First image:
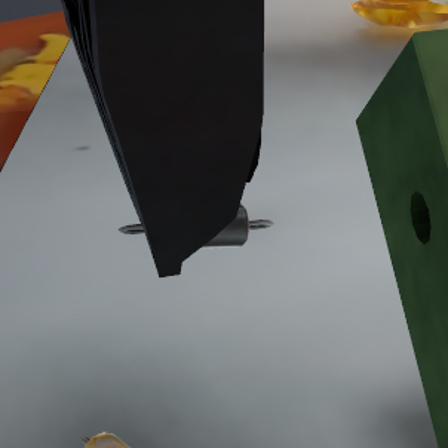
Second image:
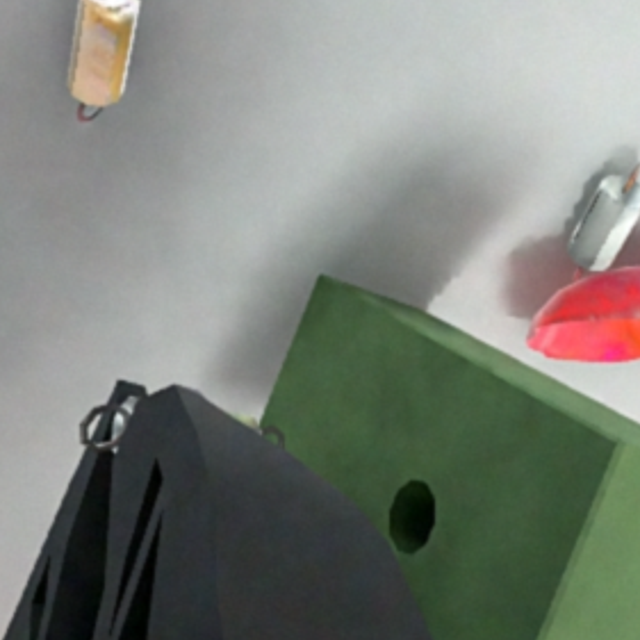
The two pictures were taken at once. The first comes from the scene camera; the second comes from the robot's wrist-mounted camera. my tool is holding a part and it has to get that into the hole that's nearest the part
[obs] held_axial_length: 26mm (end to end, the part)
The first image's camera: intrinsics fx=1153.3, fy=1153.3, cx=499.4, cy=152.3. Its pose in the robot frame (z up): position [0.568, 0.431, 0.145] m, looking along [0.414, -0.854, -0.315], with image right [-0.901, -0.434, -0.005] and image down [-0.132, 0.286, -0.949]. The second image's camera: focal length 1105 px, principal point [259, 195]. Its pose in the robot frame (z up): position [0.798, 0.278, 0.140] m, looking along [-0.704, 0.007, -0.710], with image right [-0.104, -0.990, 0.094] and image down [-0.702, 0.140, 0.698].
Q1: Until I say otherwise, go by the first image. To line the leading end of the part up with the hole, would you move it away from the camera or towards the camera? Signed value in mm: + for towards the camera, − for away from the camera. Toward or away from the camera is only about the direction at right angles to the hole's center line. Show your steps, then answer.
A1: The first image: leading end at [274, 223], hole at [420, 217]
The second image: leading end at [284, 451], hole at [411, 516]
Let g be the gap along the axis, d the offset away from the first image's camera, and s the offset downward in the first image
s ≈ -3.4 mm
In the first image it looks 25.2 mm out along the axis: 0.94 g + 0.34 d = 25.2
In the second image it looks -3.6 mm across the axis (down is positive): -0.86 d - 0.52 s = -3.6
Solving: g = 24.6 mm, d = 6.2 mm
=> 6.2

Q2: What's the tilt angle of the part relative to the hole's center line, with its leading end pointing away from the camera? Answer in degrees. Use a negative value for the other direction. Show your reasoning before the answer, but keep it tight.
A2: If it were straight, the part would be seen about 77° from end-on
It's seen about 74° from end-on
Its rear end leans 77 - 74 = 3° towards the camera, so its leading end points away from the camera
=> 3
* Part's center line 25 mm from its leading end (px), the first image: [125, 229]
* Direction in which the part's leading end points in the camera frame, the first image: [0.89, -0.01, 0.45]
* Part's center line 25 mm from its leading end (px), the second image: [92, 425]
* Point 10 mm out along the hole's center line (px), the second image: [349, 500]
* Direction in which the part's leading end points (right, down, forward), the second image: [0.82, 0.23, 0.53]
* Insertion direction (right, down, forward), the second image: [0.84, 0.32, 0.43]
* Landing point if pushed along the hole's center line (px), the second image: [446, 494]
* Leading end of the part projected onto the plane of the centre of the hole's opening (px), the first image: [405, 201]

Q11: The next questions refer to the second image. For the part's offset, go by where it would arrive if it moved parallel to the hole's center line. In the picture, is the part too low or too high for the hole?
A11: It's too high in the picture.

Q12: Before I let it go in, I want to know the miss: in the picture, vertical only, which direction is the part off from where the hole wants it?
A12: Up

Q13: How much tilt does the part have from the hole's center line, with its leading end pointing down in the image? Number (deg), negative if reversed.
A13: -6

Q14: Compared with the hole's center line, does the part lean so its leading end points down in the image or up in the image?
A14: Up
